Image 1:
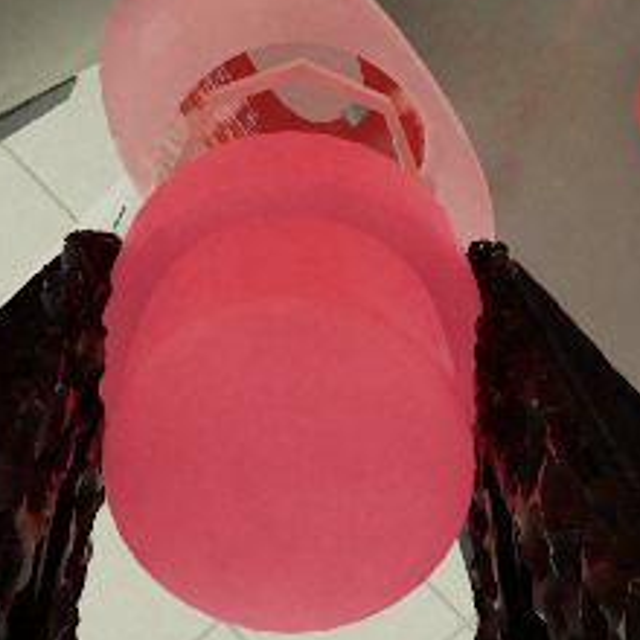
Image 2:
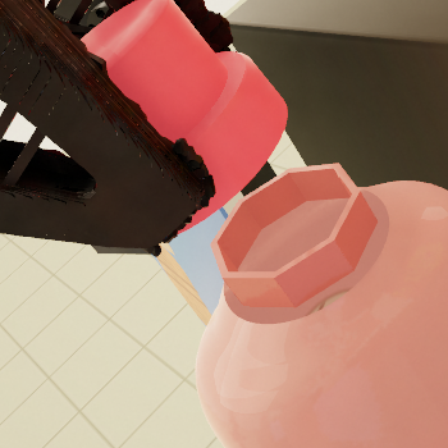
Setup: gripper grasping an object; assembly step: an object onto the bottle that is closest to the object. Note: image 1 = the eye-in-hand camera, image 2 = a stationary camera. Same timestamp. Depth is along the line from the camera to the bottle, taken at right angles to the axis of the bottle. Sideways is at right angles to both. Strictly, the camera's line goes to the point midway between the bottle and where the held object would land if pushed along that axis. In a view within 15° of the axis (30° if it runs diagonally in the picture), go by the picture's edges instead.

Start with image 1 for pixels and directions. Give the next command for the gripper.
Tilt the object's tail end 7 degrees up in the image, pivoting on its leading end. Shift the object 7 mm up in the image. Then slide it straight on.
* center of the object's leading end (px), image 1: [291, 307]
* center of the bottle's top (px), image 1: [296, 195]
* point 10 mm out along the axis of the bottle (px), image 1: [297, 217]
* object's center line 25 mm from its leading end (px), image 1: [288, 459]
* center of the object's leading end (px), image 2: [201, 164]
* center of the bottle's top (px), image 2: [282, 217]
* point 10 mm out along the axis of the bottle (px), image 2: [255, 177]
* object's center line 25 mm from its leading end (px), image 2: [104, 55]
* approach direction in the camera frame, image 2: [0.46, 0.72, 0.53]
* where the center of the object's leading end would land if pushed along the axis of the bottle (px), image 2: [247, 229]
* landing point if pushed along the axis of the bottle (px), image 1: [291, 259]
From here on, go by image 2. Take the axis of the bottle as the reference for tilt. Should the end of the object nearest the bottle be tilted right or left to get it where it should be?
left
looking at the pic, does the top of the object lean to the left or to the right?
left
